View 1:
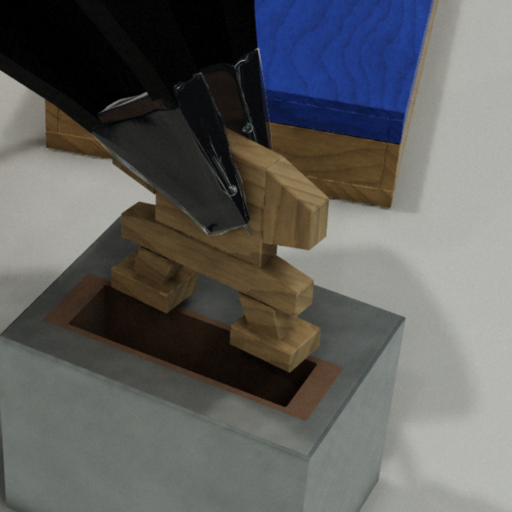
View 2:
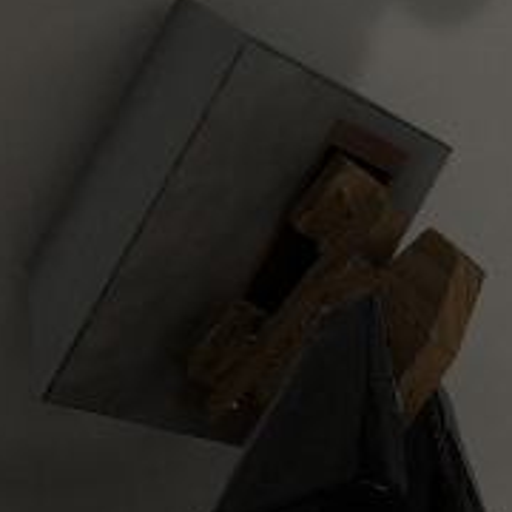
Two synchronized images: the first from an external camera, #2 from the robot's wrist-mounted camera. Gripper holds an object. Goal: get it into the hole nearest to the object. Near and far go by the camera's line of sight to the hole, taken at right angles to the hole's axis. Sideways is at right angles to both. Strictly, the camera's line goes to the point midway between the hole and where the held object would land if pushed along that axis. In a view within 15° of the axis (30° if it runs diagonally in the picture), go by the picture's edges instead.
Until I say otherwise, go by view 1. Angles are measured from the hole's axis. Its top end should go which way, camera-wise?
Toward the camera.
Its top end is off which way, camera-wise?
Away from the camera.
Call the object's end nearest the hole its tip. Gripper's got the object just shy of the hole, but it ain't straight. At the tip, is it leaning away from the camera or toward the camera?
Toward
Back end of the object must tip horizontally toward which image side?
Right
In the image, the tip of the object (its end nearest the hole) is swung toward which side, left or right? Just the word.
right
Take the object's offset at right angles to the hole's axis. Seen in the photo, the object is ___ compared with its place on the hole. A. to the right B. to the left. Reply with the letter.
A
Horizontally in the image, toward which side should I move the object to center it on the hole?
The left.
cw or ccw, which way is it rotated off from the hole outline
cw
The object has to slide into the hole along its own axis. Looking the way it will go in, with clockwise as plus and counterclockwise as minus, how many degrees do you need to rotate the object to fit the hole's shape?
-9°
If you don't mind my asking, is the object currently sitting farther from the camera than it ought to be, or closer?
farther
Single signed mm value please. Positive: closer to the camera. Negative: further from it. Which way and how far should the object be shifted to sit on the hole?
5
